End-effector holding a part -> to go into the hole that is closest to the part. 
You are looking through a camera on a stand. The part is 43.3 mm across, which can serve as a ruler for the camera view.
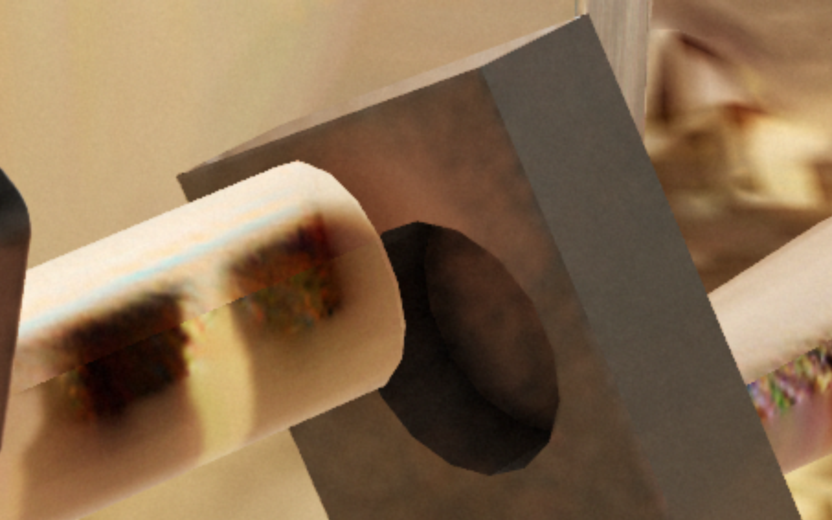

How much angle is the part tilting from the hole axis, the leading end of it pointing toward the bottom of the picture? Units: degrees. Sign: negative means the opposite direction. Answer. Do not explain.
5

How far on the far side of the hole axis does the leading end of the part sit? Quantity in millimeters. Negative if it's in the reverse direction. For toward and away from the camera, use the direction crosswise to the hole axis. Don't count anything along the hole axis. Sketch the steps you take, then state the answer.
Leading end at [337, 273], hole at [454, 349]
Gap along the axis ≈ 7.0 mm
Pushed straight in, it lands at [363, 259]
Its miss has a component of 34.9 px further from the camera
Scale that way ≈ 3.57 px/mm
Offset = 34.9 / 3.57 = 9.8 mm
Answer: 9.8

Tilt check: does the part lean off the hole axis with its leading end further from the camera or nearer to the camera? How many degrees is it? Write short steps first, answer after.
If it were straight, the part would be seen about 51° from end-on
It's seen about 63° from end-on
Its back end leans 63 - 51 = 12° further from the camera, so its leading end points nearer to the camera
Answer: nearer, 12°

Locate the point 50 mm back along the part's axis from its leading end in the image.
[101, 375]

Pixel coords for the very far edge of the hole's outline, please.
[377, 390]

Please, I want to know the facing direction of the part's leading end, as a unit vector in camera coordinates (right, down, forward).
[0.79, -0.37, 0.49]

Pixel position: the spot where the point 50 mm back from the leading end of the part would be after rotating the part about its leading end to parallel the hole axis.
[138, 379]

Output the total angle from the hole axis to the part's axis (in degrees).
13°
